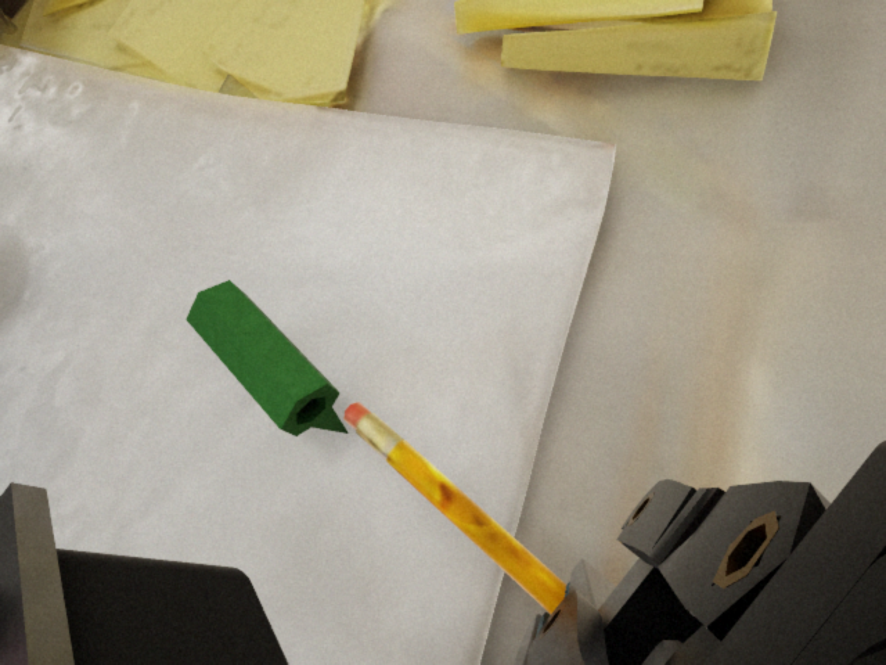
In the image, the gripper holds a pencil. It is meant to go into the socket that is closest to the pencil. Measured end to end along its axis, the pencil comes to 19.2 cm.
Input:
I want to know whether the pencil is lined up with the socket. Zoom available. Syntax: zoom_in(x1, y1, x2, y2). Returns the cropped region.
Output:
zoom_in(240, 350, 430, 540)
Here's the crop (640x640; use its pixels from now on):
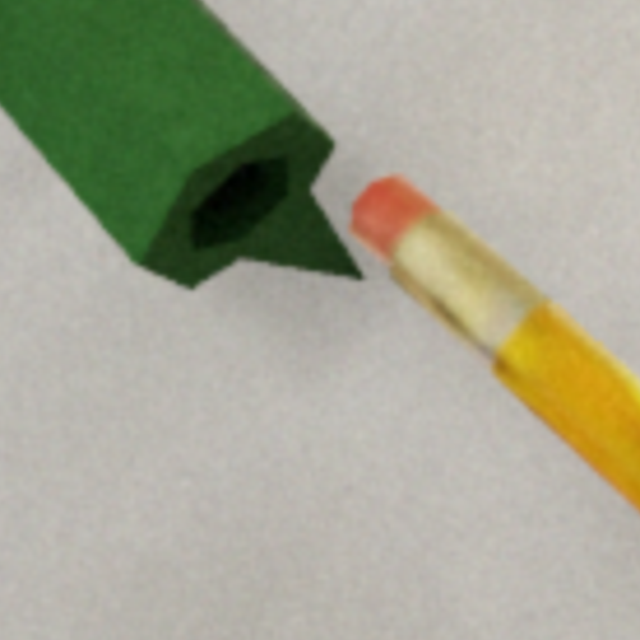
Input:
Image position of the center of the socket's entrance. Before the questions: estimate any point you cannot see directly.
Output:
[241, 203]
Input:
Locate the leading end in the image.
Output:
[368, 196]
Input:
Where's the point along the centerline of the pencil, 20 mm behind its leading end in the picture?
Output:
[531, 345]
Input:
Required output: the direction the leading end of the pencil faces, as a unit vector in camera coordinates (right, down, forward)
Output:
[-0.74, -0.59, 0.32]
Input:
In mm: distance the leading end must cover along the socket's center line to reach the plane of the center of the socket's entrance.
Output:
8.2 mm
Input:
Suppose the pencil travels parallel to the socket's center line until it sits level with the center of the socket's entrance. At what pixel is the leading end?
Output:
[311, 135]
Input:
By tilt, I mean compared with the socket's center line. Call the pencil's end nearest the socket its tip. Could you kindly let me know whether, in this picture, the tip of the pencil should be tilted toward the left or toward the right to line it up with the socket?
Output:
The tip should be tilted toward the right.
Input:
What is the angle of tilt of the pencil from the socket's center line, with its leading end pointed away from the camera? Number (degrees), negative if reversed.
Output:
-3
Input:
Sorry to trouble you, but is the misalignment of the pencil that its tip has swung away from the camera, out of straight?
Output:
No
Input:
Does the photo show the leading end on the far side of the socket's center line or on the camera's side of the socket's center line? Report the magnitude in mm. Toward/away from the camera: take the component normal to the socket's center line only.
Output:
0.6 mm to the camera's side
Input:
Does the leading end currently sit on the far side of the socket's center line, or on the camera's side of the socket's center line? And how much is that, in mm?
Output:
0.6 mm to the camera's side
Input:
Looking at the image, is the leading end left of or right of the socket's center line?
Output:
right
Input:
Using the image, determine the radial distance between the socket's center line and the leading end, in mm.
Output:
8.5
